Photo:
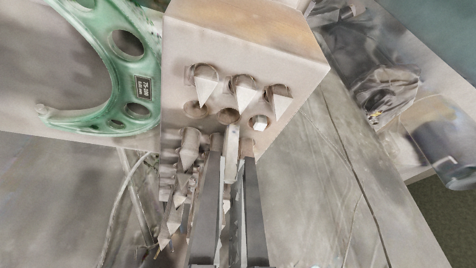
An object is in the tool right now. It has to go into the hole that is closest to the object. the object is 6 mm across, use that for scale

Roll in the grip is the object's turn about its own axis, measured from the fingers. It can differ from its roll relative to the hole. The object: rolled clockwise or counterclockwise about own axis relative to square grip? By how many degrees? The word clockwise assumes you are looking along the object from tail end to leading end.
Unclear from this view: probably between 9° clockwise and 21° counterclockwise. I'd look again from closer, or from another side.
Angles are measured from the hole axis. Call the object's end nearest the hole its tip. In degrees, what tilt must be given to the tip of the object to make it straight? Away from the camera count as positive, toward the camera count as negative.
+10°
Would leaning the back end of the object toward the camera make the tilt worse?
No
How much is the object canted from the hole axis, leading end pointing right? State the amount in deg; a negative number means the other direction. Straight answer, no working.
4
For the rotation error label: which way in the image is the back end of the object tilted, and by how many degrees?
Left, 4°
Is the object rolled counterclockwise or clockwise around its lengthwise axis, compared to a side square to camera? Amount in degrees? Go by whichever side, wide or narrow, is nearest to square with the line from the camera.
Unclear from this view: somewhere between 36° clockwise and 7° clockwise. I'd look again from closer, or from another side.
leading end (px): (232, 127)
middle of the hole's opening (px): (228, 116)
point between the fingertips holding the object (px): (228, 165)
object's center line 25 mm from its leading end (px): (227, 177)
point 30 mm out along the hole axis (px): (227, 169)
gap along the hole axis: 6.9 mm
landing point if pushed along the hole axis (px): (232, 116)
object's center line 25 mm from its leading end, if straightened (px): (231, 174)
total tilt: 11°
